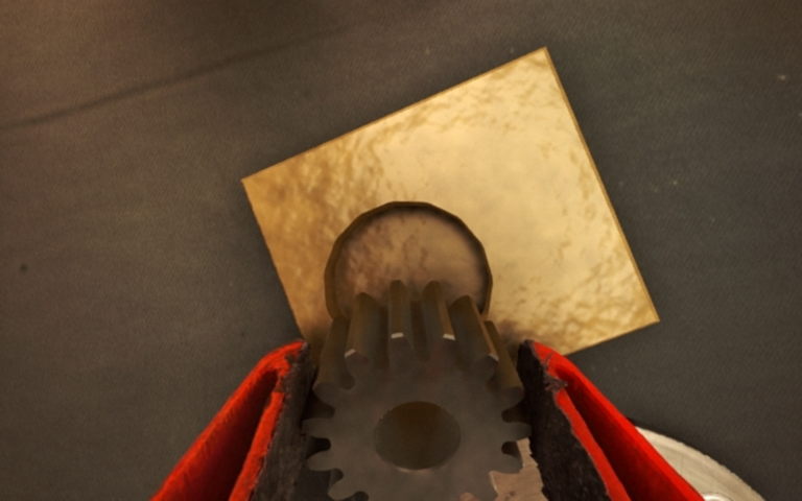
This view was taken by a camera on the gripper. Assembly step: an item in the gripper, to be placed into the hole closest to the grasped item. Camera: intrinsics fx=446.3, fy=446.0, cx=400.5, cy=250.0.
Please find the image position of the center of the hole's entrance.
[406, 285]
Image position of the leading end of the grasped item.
[411, 362]
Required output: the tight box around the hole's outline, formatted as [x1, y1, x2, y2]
[323, 201, 491, 369]
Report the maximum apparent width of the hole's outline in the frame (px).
169
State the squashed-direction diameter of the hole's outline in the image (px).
167
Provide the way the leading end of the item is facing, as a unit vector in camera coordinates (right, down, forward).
[-0.02, -0.30, 0.95]
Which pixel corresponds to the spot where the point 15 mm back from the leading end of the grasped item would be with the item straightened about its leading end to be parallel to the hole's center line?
[405, 381]
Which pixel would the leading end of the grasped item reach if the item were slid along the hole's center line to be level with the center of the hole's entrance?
[414, 351]
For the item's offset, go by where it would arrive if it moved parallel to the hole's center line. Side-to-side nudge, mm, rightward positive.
-2 mm
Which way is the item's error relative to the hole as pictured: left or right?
Right
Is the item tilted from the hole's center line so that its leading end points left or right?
left
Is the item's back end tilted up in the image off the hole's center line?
no
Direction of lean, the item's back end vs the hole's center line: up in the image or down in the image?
down
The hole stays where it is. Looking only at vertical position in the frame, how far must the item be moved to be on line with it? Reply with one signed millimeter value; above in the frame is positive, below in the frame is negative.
+17 mm
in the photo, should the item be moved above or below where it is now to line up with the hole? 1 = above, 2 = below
1
